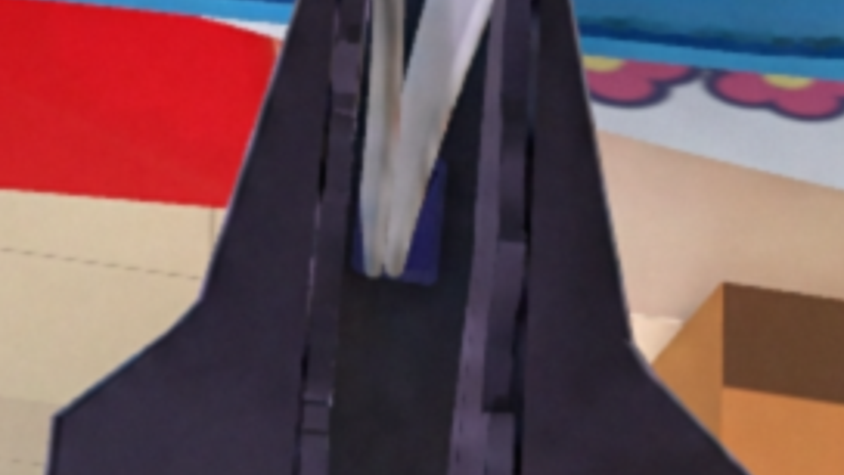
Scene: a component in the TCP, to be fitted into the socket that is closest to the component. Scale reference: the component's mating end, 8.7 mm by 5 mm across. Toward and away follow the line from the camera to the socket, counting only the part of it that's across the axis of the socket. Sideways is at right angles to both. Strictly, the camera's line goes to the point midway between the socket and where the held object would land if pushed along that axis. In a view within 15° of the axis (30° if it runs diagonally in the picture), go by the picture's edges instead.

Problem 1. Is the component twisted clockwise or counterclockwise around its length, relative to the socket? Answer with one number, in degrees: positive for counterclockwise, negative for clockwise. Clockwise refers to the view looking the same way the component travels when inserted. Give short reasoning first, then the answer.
Across its leading end, its midline runs from (362, 233) to (399, 233)
Matched to the socket, that would run from (362, 231) to (399, 235)
So it's rolled about 9° counterclockwise
Answer: +9
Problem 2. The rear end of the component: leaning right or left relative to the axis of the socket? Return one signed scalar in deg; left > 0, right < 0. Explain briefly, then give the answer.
Leading end at (380, 233)
30 mm back along its center line: (418, 29)
If it were straight, that would be at (467, 48)
The difference has a component of 53.0 px left
At about 15.73 px/mm, that's 53.0 / 15.73 = 3.4 mm
Its rear end leans asin(3.4 / 30) = 7° that way, so its leading end points right
Answer: +7
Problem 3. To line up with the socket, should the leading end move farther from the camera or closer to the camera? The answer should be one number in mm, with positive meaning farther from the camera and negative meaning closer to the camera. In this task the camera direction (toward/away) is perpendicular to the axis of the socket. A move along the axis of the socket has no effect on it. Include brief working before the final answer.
Leading end at (380, 233), socket at (400, 214)
Gap along the axis ≈ 3.4 mm
Pushed straight in, it lands at (373, 250)
Its miss has a component of 44.4 px closer to the camera
Scale that way ≈ 11.16 px/mm
Offset = 44.4 / 11.16 = 4.0 mm
Answer: +4.0
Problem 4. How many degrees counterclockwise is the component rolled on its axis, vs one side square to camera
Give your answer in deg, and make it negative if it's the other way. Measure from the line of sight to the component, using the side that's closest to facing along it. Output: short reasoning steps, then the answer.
Across its leading end, its midline runs from (362, 233) to (399, 233)
Square to the camera, that would run from (362, 230) to (399, 237)
So it's rolled about 13° counterclockwise
Answer: +13
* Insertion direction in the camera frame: [-0.14, 0.45, 0.88]
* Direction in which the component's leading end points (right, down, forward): [-0.04, 0.49, 0.87]
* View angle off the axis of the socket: 26°
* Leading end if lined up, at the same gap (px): (408, 196)
